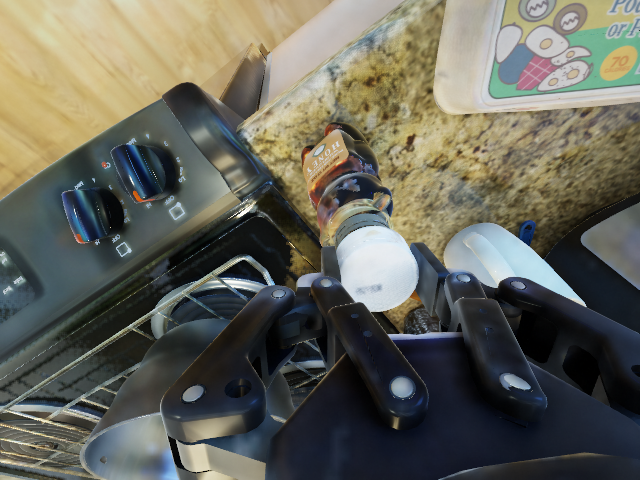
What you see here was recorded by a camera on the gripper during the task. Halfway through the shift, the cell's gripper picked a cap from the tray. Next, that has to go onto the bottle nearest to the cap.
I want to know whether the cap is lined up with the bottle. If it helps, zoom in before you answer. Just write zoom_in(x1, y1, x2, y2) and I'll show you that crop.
zoom_in(310, 190, 450, 330)
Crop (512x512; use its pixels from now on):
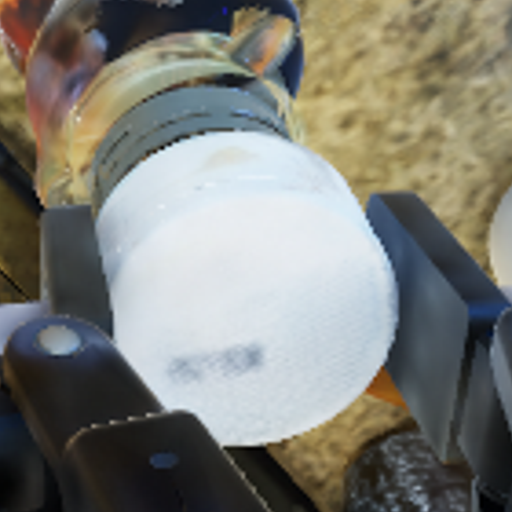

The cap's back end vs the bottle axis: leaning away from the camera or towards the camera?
towards

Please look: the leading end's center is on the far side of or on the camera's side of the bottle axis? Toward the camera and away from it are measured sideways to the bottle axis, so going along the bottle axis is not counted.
camera's side

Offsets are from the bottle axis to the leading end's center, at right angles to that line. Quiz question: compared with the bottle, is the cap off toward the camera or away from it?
Toward it

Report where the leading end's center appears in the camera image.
(225, 259)

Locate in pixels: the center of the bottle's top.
(204, 213)

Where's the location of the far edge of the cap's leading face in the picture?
(263, 367)

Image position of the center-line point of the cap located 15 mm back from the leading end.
(245, 311)

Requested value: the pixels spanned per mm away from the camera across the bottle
4.7

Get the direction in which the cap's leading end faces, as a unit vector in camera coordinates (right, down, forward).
[-0.03, -0.42, 0.91]

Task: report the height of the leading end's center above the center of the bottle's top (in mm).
14.4 mm

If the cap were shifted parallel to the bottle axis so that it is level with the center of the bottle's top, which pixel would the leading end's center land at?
(204, 198)

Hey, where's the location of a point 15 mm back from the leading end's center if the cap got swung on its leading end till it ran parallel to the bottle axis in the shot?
(251, 330)

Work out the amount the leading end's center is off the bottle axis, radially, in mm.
3.0 mm
